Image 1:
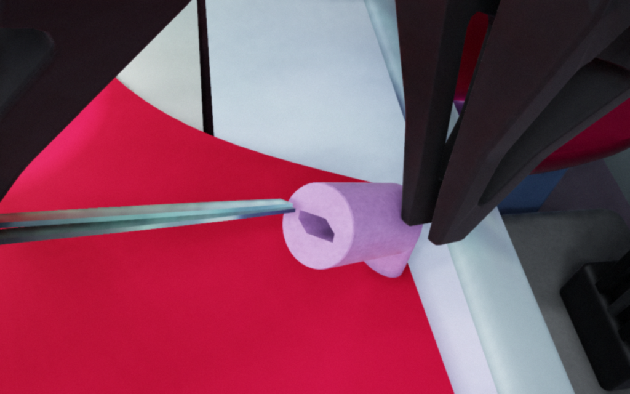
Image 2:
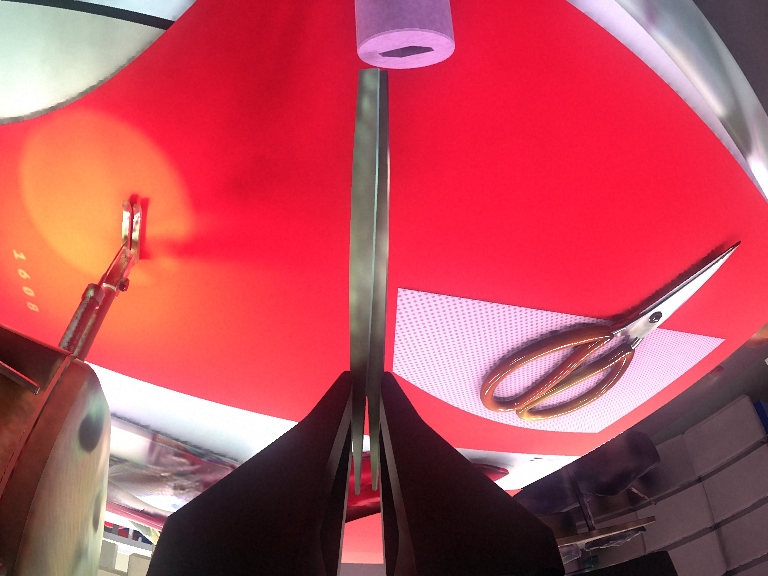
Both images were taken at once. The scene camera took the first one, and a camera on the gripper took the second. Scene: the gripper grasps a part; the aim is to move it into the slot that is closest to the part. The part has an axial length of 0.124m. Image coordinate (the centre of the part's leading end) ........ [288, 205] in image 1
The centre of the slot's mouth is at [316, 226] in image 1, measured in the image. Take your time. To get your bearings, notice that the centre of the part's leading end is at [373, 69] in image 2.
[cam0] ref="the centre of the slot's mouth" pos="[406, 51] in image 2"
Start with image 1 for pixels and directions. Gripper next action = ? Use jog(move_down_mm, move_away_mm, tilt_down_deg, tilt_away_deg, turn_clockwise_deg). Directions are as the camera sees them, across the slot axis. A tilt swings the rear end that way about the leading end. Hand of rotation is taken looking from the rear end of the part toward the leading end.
jog(6.0, -5.3, -1, -8, 0)
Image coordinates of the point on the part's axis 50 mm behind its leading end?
[108, 219]
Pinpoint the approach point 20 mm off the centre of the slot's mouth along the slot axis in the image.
[266, 230]
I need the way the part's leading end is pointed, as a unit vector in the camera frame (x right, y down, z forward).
[0.69, -0.05, 0.72]
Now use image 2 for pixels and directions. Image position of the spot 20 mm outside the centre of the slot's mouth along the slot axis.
[412, 130]
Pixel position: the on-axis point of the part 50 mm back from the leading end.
[368, 276]
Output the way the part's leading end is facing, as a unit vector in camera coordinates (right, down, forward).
[0.03, -0.96, -0.29]
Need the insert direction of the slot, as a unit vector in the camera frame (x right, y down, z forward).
[-0.06, -0.98, -0.17]
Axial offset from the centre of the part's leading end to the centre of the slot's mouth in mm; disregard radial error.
4.4 mm
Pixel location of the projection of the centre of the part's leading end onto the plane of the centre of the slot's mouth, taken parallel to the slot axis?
[372, 52]
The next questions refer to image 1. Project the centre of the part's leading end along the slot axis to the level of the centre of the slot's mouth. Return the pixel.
[298, 204]
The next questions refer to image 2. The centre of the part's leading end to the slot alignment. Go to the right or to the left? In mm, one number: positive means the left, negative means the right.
-7.9
